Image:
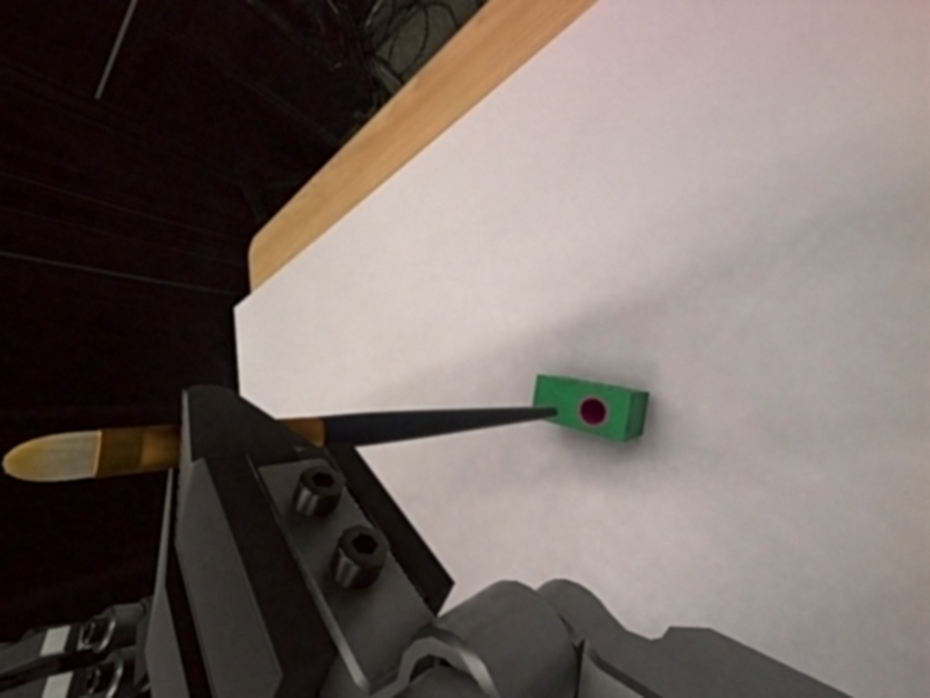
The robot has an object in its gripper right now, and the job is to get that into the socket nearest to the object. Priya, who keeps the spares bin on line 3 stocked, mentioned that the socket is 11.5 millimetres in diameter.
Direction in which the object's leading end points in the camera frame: [0.65, 0.08, 0.76]
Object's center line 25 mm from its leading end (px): (521, 414)
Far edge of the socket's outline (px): (580, 412)
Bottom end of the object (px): (553, 411)
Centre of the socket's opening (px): (592, 411)
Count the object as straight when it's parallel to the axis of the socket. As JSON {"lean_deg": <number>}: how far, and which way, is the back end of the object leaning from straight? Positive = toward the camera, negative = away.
{"lean_deg": -3}
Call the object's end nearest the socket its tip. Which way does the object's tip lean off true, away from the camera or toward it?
Toward
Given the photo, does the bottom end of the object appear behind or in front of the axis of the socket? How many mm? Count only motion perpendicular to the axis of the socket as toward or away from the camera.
8.5 mm behind
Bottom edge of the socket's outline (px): (594, 424)
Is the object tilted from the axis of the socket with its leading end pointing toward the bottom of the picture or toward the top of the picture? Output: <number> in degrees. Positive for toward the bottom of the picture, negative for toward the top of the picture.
0
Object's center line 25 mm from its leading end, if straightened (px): (525, 414)
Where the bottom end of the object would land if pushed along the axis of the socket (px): (574, 409)
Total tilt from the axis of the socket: 3°
